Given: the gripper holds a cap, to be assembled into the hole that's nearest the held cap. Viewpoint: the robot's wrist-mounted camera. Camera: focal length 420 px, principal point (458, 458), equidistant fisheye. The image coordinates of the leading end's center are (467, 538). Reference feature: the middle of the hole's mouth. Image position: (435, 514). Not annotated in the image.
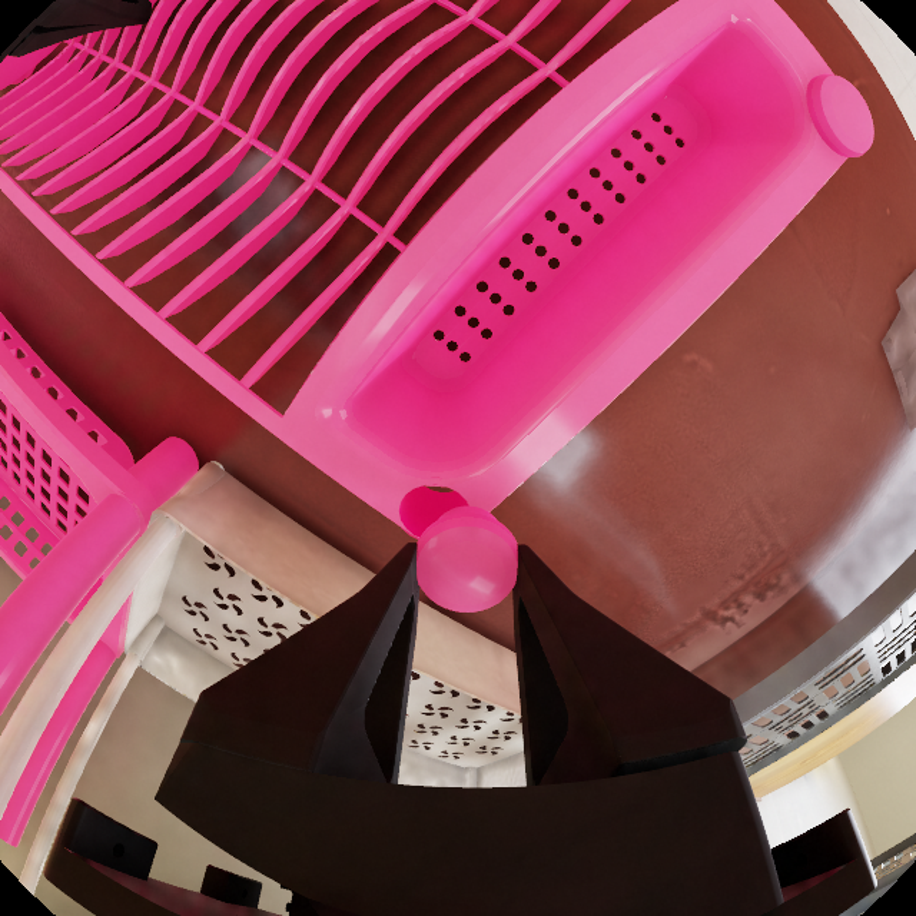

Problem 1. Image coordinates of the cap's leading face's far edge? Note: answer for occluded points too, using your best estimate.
(463, 569)
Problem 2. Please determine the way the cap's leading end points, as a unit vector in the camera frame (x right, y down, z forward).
[0.03, -0.27, 0.96]
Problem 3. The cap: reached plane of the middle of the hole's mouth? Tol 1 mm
no
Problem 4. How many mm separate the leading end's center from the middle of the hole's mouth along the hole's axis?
12 mm
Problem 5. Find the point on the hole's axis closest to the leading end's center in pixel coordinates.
(431, 536)
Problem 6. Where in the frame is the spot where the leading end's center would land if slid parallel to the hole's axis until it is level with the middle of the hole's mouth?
(468, 516)
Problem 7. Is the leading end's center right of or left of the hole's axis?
right
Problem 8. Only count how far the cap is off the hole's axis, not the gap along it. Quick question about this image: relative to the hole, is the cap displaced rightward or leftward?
It's displaced rightward.
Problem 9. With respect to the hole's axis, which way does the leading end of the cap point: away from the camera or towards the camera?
away
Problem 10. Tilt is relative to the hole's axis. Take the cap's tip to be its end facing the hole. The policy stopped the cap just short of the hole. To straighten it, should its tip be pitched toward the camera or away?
Its tip should be pitched toward the camera.
